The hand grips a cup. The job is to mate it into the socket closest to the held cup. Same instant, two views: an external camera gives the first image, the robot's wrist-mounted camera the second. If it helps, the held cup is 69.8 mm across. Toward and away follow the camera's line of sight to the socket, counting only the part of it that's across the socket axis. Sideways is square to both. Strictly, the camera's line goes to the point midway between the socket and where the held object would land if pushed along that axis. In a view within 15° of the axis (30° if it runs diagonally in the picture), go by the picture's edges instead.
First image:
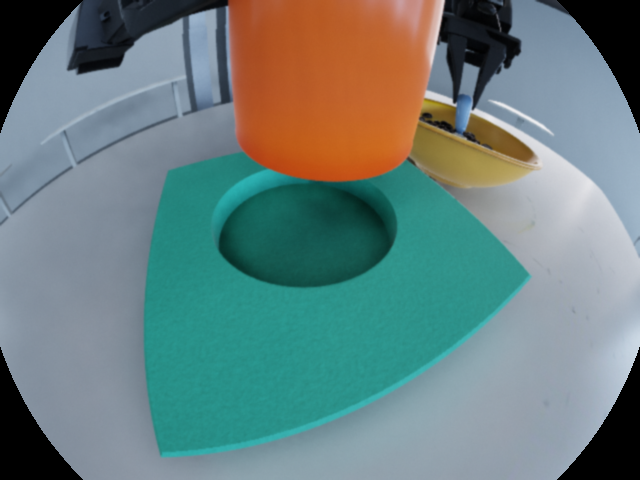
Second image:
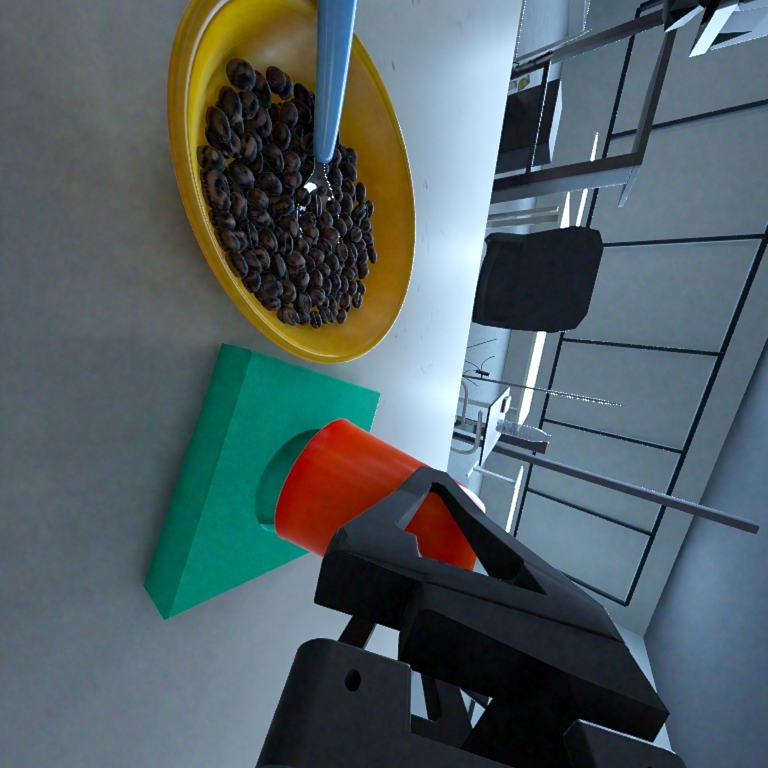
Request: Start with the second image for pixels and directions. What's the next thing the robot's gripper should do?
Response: Swing the cup's tail end 15° toward the viewer, pivoting on its leading end. Move the cup 6.5 mm toward the bottom of the picture and 22.5 mm away from the viewer. Then slide it straight in.
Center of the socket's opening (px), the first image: (304, 207)
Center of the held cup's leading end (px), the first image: (325, 120)
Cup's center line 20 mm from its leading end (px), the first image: (329, 74)
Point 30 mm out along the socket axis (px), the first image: (305, 130)
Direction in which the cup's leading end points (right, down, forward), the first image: [-0.05, 0.49, 0.87]
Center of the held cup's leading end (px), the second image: (319, 475)
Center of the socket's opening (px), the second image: (303, 479)
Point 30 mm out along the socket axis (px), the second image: (335, 497)
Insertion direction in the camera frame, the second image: [-0.83, -0.20, 0.52]
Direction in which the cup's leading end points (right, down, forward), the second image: [-0.89, -0.33, 0.30]
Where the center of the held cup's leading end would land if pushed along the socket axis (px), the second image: (289, 458)
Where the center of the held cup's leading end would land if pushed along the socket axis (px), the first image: (321, 177)
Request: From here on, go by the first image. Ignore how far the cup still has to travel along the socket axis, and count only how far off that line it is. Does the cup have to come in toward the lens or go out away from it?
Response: in
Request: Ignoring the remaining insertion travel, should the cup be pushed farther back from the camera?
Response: No.
